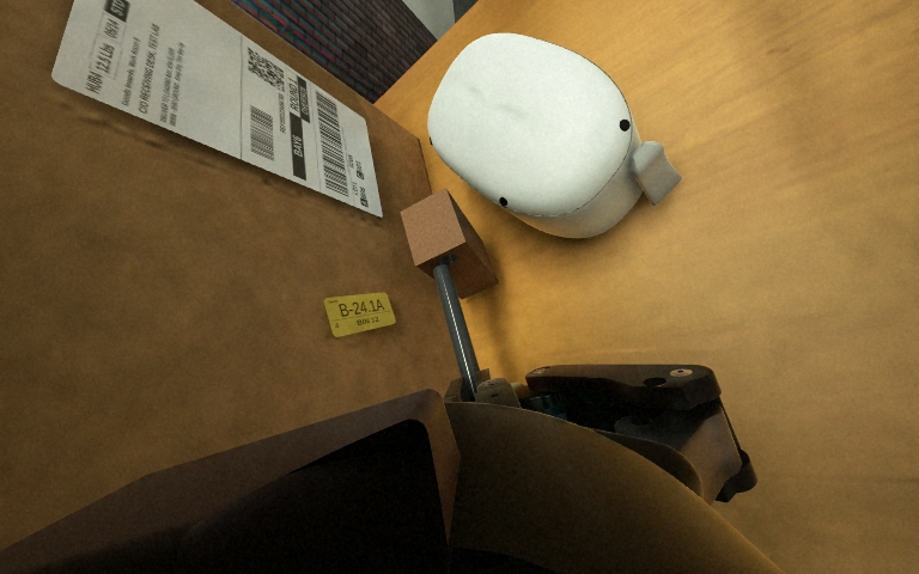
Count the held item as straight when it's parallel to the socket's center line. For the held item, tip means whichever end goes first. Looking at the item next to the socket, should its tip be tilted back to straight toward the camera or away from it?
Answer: Its tip should be tilted back toward the camera.

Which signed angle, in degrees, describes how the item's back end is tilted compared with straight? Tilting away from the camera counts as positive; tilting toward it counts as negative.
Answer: -4°

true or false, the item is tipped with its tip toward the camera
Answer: false

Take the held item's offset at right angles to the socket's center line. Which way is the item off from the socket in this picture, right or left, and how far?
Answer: Left, 6.4 mm

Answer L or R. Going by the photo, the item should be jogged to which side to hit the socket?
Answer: R

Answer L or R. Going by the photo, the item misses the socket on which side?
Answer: L
